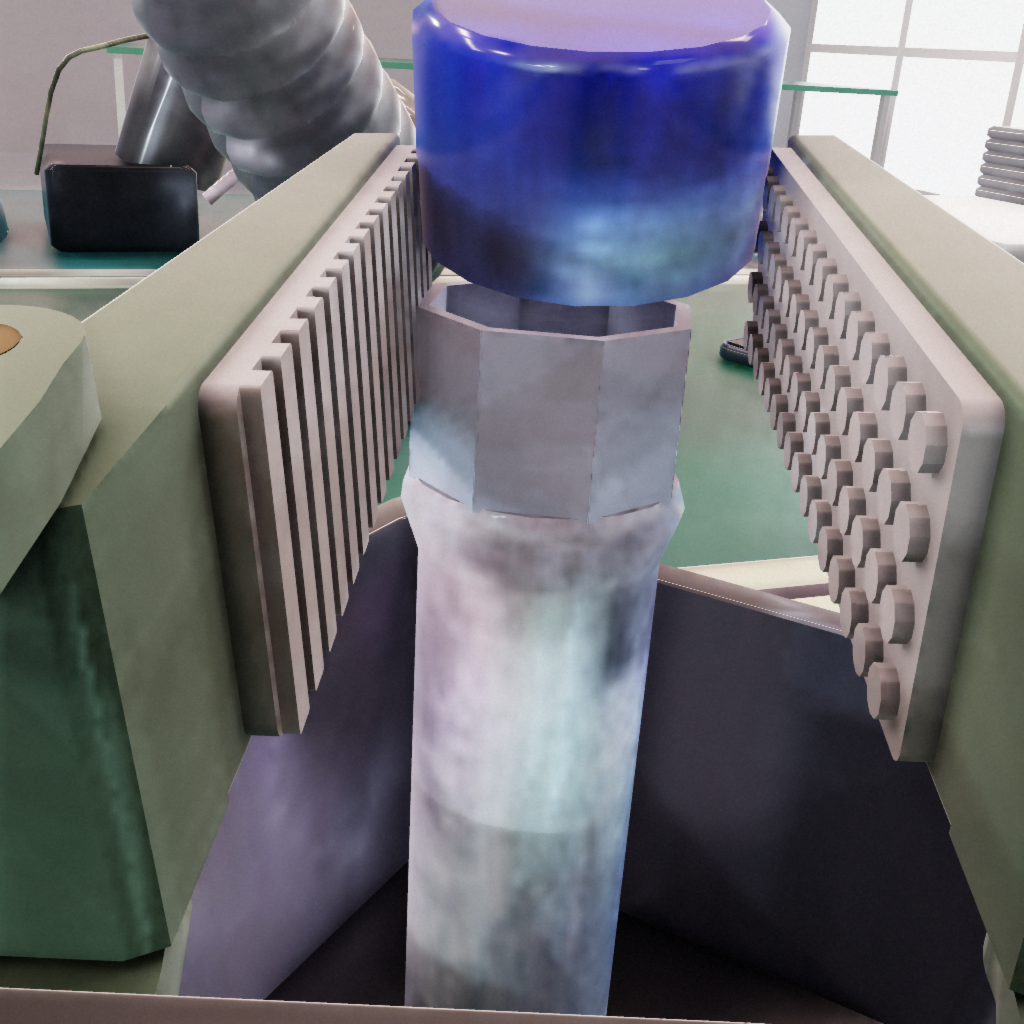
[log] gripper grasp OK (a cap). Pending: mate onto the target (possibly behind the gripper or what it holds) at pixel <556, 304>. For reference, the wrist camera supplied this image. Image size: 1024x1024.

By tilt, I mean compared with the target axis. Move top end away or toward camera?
away
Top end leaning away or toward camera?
toward
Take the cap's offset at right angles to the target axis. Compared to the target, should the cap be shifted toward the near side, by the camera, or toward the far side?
Toward the near side, 4.9 mm.
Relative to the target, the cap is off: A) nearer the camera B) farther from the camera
B
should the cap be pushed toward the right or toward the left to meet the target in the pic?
toward the left
